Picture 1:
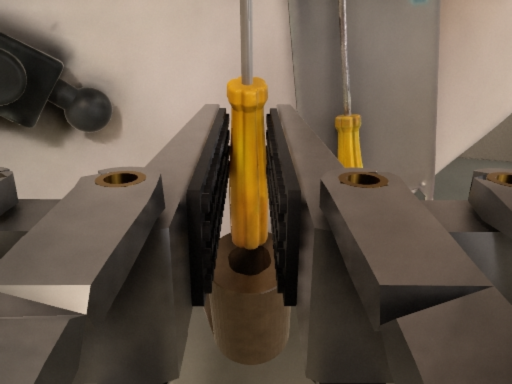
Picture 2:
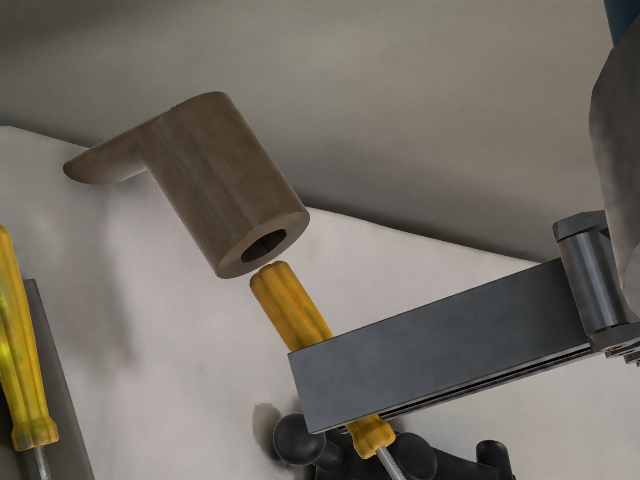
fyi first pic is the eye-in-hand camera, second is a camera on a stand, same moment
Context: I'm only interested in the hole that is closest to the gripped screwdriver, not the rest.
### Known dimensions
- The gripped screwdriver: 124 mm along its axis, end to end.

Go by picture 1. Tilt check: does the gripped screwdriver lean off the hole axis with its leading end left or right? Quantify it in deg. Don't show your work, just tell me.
0°

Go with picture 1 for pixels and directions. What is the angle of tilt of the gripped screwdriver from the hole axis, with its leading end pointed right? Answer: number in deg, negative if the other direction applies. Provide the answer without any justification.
0

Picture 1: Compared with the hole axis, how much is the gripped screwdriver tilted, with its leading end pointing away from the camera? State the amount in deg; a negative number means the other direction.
-1

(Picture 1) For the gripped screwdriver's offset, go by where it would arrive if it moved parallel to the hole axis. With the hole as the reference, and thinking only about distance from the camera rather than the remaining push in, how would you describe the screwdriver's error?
Further from the camera than the target

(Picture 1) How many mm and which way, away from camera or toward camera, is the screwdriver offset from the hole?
4 mm away from the camera.
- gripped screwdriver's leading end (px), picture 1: (249, 239)
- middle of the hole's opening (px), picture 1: (249, 258)
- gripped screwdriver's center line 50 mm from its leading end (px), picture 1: (247, 110)
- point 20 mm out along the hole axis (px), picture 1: (248, 216)
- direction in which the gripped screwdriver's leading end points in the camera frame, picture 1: [0.00, 0.79, 0.62]
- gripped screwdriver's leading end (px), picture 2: (265, 270)
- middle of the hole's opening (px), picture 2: (263, 245)
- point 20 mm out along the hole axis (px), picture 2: (302, 304)
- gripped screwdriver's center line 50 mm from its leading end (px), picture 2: (363, 423)
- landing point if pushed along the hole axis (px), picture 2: (254, 253)
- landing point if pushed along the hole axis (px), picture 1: (249, 251)
